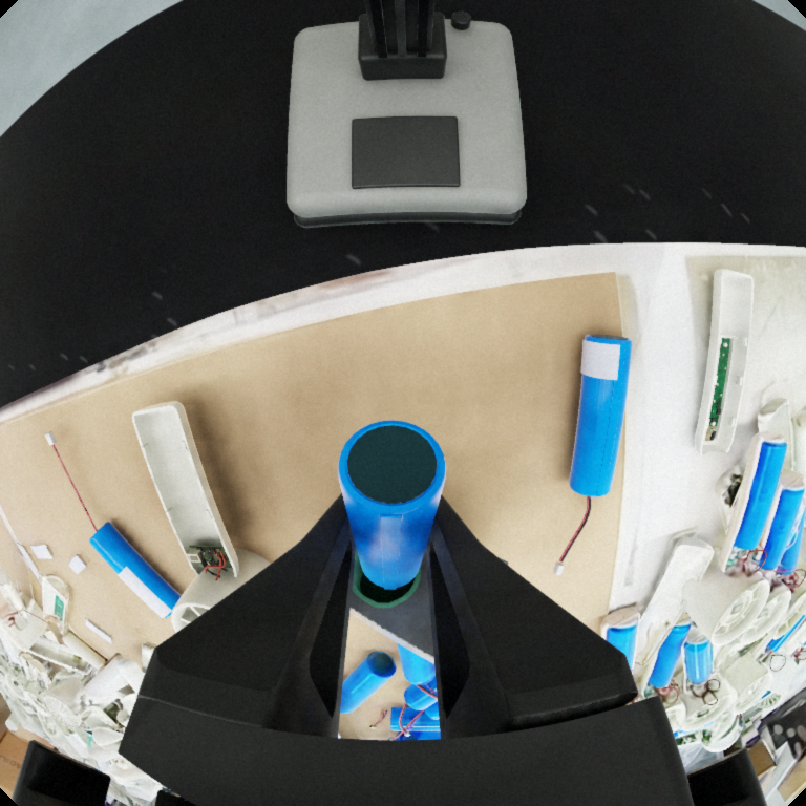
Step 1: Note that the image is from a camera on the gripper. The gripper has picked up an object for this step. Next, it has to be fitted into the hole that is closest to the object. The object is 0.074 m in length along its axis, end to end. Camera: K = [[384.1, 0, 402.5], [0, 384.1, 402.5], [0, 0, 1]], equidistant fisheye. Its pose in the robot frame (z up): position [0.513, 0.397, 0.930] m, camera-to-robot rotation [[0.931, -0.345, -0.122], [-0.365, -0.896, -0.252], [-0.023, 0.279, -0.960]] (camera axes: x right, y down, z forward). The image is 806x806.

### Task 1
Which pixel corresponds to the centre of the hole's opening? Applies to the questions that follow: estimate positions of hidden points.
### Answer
(384, 572)

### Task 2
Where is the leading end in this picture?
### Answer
(390, 561)

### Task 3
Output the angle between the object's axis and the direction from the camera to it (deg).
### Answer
15.1°

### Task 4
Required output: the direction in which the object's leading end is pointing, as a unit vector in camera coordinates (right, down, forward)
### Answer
[-0.03, 0.62, 0.78]

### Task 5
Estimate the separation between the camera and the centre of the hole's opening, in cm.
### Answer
14.6 cm

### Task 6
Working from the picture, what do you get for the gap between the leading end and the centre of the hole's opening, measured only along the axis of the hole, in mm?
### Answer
1 mm

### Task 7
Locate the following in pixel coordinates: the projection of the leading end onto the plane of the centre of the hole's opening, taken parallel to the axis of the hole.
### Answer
(390, 562)

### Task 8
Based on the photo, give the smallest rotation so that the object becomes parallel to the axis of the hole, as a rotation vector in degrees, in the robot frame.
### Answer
[-2, -1, 3]

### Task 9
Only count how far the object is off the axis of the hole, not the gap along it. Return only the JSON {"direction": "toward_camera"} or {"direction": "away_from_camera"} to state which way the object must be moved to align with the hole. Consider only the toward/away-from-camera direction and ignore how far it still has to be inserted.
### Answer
{"direction": "toward_camera"}

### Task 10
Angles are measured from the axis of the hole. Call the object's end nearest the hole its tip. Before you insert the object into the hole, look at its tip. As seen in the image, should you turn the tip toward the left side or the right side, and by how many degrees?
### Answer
The right side, 3.0 degrees

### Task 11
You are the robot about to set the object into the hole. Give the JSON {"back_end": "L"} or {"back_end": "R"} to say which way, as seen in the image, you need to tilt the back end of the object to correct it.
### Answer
{"back_end": "L"}

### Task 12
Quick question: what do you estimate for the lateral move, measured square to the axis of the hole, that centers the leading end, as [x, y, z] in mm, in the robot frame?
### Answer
[-3.1, -1.2, 3.3]

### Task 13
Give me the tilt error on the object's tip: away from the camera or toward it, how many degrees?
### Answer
Away from the camera, 2.7°

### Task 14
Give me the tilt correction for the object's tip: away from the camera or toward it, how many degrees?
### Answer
Toward the camera, 2.7°
